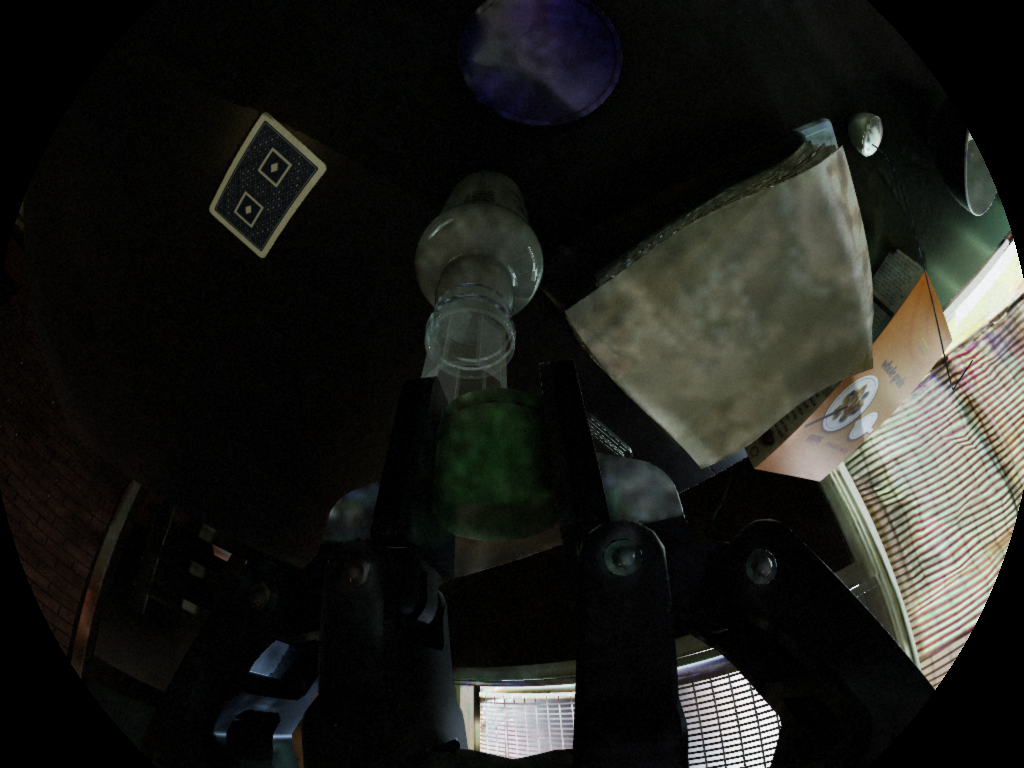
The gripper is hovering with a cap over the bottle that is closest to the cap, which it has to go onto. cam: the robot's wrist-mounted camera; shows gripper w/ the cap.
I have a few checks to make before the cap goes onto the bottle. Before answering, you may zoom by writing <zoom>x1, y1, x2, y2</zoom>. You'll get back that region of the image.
<zoom>360, 290, 620, 550</zoom>
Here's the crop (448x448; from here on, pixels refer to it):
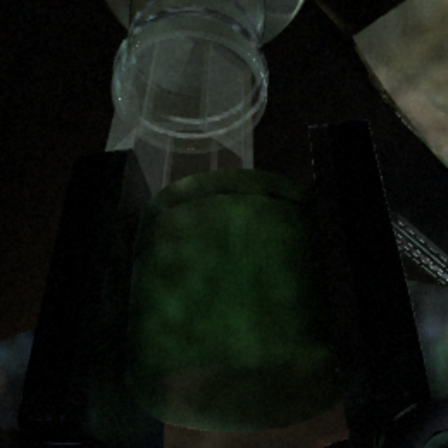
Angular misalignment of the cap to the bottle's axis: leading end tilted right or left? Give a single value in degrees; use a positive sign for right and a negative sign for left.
-1
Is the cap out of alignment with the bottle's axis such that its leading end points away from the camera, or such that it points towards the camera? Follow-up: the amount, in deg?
3° towards
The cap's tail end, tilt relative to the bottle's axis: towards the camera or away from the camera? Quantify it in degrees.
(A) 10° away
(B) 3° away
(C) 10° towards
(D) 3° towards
B
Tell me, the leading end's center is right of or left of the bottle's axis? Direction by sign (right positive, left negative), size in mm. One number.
7
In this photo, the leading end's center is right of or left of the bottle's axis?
Right
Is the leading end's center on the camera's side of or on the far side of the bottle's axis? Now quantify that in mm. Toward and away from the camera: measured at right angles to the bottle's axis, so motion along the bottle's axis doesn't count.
3 mm to the far side
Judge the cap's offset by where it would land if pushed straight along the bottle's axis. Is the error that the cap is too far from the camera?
Yes
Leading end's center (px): (235, 232)
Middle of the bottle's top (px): (180, 178)
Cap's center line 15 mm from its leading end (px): (237, 337)
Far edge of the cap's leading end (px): (229, 284)
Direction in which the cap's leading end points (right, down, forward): [-0.04, -0.73, 0.68]
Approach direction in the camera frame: [-0.03, -0.69, 0.73]
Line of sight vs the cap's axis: 53°
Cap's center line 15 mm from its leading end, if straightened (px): (235, 333)
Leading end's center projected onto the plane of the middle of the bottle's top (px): (235, 197)
